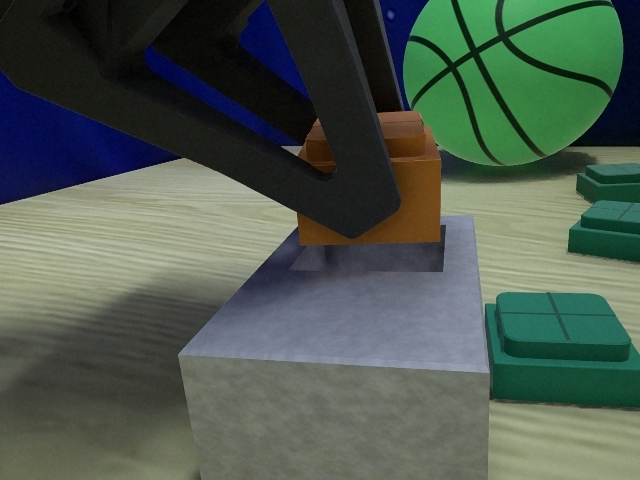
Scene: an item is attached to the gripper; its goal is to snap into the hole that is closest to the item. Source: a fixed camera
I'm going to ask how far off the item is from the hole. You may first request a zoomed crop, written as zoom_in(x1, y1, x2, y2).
zoom_in(230, 80, 540, 390)
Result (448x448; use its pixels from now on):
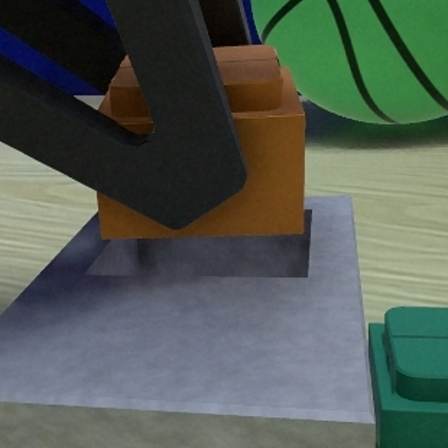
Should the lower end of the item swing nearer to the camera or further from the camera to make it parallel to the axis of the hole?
Nearer
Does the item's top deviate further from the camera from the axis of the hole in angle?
No
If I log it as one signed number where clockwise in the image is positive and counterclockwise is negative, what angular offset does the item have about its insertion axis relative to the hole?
-7°
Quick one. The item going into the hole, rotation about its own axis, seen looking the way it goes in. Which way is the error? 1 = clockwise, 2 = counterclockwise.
2
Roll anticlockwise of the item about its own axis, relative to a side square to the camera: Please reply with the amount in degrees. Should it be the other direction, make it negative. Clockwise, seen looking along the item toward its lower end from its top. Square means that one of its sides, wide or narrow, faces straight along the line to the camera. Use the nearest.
-3
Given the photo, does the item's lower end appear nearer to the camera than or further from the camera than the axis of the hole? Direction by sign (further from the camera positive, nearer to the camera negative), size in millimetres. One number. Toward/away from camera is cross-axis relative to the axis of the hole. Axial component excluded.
+0.5
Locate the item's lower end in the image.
(203, 198)
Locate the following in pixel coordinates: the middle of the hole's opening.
(207, 239)
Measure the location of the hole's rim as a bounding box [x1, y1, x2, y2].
[83, 209, 312, 277]
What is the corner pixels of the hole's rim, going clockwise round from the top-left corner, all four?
(134, 210), (312, 209), (308, 277), (83, 274)
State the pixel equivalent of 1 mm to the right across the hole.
5.6
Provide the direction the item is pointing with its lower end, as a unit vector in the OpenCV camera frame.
[0.08, 0.91, 0.41]
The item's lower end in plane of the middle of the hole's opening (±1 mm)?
No
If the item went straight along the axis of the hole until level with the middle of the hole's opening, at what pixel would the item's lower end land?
(205, 238)
